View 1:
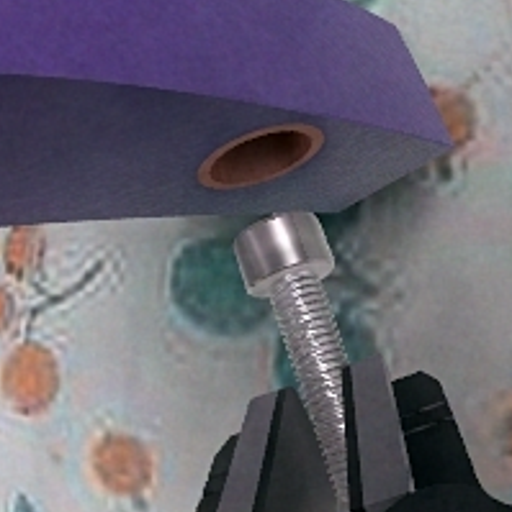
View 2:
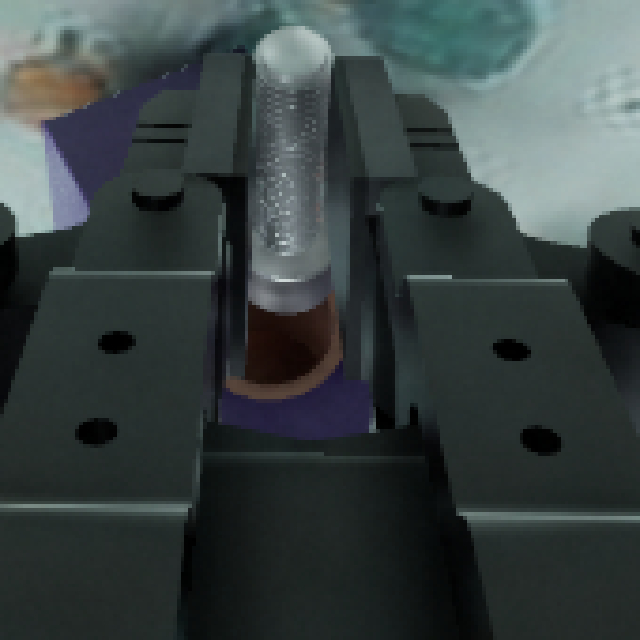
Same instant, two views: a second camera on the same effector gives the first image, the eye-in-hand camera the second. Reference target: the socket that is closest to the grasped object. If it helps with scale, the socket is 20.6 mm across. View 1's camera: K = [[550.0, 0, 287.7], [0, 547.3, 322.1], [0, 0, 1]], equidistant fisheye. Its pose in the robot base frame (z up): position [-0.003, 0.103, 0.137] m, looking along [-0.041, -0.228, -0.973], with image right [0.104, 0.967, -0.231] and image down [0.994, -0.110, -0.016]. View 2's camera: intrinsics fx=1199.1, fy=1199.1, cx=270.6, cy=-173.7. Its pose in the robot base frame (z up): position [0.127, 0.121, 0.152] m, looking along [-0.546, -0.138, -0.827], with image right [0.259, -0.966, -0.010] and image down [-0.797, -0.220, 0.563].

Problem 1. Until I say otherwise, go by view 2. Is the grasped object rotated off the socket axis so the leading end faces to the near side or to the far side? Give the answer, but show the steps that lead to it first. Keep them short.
If it were straight, the grasped object would be seen about 36° from end-on
It's seen about 29° from end-on
Its tail end leans 36 - 29 = 7° to the near side, so its leading end points to the far side
Answer: far side
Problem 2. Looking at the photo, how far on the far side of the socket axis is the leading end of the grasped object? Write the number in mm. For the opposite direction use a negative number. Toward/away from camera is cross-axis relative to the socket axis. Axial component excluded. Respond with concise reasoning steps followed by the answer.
View 2: leading end at [286, 264], socket at [268, 322]
View 1: leading end at [274, 231], socket at [261, 158]
Let g be the gap along the axis, d the offset away from view 2's camera, and s the offset to the right in view 2
s ≈ 2.3 mm
In view 2 it looks 8.3 mm out along the axis: 0.55 g + 0.84 d - 0.01 s = 8.3
In view 1 it looks 13.6 mm out along the axis: 0.92 g + 0.38 d + 0.05 s = 13.6
Solving: g = 14.5 mm, d = 0.4 mm
Answer: 0.4
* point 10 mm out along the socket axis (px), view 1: [277, 204]
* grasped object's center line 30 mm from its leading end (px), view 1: [327, 383]
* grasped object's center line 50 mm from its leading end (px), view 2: [293, 54]
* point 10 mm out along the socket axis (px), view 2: [270, 283]
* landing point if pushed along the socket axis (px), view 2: [282, 320]
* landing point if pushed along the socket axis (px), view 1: [251, 163]
